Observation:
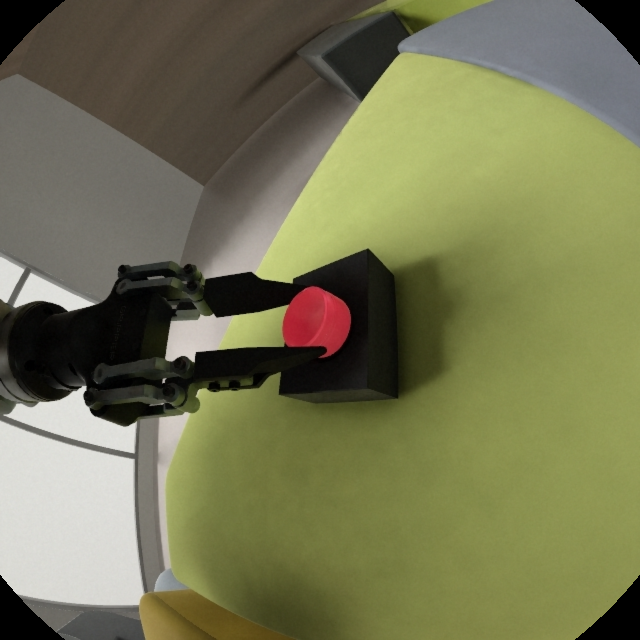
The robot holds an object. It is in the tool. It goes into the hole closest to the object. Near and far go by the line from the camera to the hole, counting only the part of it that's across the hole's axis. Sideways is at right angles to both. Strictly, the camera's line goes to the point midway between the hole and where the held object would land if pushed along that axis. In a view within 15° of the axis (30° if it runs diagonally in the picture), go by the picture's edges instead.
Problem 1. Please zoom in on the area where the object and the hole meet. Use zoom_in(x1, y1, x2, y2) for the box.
zoom_in(280, 280, 390, 390)
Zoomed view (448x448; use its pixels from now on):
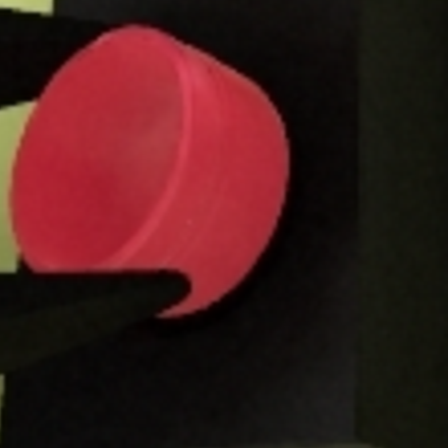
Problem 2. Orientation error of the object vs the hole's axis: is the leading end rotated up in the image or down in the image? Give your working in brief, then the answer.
Leading end at x=198, y=197
10 mm back along its center line: x=142, y=172
If it were straight, that would be at x=147, y=168
The difference has a component of 5.9 px down in the image
At about 8.33 px/mm, that's 5.9 / 8.33 = 0.7 mm
Its tail end leans asin(0.7 / 10) = 4° that way, so its leading end points up in the image
Answer: up
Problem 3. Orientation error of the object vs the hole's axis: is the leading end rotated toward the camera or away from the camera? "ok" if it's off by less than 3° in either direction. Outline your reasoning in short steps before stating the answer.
If it were straight, the object would be seen about 44° from end-on
It's seen about 48° from end-on
Its tail end leans 48 - 44 = 4° away from the camera, so its leading end points toward the camera
Answer: toward
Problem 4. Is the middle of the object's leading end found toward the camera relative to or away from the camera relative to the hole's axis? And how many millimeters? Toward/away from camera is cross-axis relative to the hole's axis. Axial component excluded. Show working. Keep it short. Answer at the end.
Leading end at x=198, y=197, hole at x=186, y=204
Gap along the axis ≈ 1.4 mm
Pushed straight in, it lands at x=205, y=201
Its miss has a component of 15.4 px toward the camera
Scale that way ≈ 5.61 px/mm
Offset = 15.4 / 5.61 = 2.7 mm
Answer: toward, 2.7 mm
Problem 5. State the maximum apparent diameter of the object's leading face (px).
247 px
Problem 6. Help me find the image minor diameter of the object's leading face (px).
167 px
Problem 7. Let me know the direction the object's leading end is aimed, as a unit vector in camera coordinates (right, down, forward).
[0.70, 0.32, 0.64]
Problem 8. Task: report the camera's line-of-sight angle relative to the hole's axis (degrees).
45°
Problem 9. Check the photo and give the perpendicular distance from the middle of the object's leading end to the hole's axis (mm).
3.2 mm
